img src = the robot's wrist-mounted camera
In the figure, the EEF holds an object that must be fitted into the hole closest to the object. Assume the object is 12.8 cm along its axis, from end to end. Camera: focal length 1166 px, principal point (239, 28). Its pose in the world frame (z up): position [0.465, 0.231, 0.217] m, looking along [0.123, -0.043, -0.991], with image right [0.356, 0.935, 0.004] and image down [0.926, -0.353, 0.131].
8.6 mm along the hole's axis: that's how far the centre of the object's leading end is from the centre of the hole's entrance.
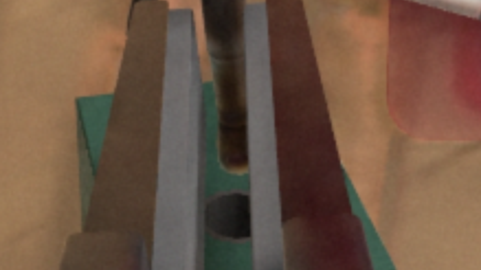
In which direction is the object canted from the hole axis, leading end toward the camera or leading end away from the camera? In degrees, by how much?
away, 2 degrees
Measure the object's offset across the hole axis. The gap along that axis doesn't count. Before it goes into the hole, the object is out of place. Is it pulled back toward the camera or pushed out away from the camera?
Pushed out
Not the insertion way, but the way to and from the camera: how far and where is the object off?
1.6 mm too far from the camera
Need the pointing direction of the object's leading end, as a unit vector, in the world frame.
[0.86, -0.24, -0.44]
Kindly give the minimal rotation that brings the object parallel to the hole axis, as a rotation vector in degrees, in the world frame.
[-3, 0, -6]
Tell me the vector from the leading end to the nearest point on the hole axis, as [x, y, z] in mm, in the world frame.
[0.6, -0.4, 1.4]
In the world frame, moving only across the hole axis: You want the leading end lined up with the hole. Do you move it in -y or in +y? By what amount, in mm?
-y, 0.4 mm
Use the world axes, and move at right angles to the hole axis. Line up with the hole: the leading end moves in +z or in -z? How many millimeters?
+z, 1.4 mm
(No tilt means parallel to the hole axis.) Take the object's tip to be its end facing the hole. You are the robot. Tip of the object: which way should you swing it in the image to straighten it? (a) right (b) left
b
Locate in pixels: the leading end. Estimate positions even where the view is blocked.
(240, 160)
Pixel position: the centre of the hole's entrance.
(237, 215)
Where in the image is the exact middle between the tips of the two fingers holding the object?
(224, 59)
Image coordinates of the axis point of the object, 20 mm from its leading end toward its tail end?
(227, 40)
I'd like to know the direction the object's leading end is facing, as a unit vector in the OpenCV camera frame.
[0.08, 0.83, 0.55]
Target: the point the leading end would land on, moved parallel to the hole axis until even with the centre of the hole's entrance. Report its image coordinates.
(238, 208)
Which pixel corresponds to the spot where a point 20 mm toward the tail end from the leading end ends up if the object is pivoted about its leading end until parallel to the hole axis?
(245, 38)
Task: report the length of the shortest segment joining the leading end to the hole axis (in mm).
1.6 mm
